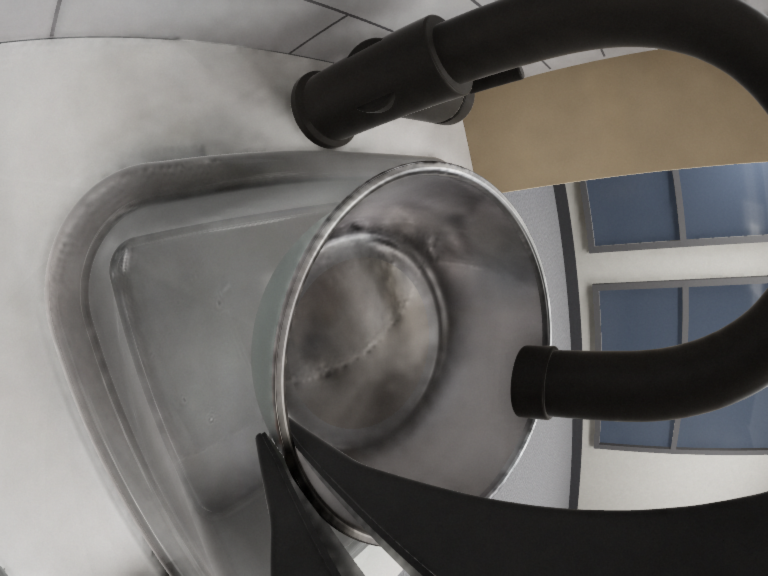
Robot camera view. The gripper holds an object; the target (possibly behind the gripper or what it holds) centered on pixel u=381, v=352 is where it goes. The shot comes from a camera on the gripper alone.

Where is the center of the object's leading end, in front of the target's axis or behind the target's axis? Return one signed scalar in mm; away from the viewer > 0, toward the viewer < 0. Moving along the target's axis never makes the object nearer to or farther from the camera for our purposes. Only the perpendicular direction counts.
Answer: -24.1

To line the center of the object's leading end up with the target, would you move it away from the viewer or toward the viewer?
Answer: away

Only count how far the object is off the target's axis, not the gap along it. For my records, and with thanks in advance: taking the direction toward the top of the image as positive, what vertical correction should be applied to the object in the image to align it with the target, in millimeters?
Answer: -2.7 mm

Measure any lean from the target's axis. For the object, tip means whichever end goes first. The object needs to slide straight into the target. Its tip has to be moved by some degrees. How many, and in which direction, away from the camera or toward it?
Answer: 10.3 degrees, toward the camera.

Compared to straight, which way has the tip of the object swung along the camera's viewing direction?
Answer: Away from the camera

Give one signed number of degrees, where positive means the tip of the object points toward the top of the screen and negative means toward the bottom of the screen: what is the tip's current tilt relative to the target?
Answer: 4.0

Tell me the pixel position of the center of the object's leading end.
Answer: (366, 344)

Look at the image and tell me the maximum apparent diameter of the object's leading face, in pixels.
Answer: 221 px

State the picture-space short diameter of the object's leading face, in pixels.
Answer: 181 px

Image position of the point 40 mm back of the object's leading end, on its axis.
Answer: (443, 358)

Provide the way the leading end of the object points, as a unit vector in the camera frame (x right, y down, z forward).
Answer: [-0.63, 0.00, 0.77]

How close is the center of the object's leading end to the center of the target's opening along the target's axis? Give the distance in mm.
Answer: 12.2 mm

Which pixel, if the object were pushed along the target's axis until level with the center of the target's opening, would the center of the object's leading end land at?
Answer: (344, 343)

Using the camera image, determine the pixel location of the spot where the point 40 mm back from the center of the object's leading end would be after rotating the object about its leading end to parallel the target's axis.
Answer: (457, 350)
